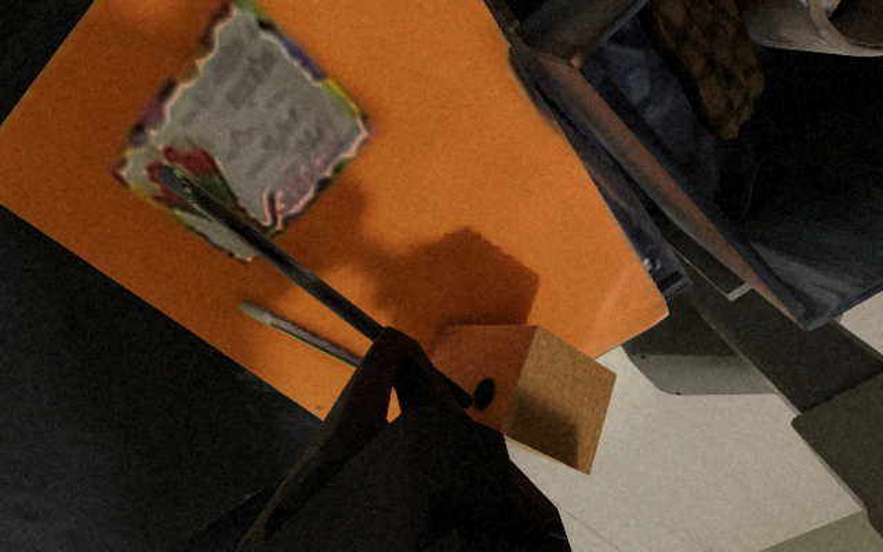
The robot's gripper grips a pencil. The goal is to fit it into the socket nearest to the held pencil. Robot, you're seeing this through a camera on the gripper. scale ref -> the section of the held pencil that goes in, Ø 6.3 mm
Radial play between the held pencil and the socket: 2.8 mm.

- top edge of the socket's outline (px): [490, 379]

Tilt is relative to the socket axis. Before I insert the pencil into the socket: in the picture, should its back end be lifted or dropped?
Dropped

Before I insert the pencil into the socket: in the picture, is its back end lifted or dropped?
Lifted
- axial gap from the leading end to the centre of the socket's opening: 4.8 mm
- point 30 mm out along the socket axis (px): [421, 361]

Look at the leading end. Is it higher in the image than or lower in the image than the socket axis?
lower

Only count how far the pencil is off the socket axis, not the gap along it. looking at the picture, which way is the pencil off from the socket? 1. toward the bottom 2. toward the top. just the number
1
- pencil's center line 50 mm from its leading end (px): [364, 324]
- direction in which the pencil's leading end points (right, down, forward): [0.77, 0.62, 0.15]
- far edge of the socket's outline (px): [476, 390]
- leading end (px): [470, 404]
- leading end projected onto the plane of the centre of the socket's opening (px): [479, 409]

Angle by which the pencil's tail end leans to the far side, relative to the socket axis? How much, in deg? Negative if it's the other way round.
11
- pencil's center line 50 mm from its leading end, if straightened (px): [355, 348]
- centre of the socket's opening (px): [483, 394]
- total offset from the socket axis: 6.1 mm
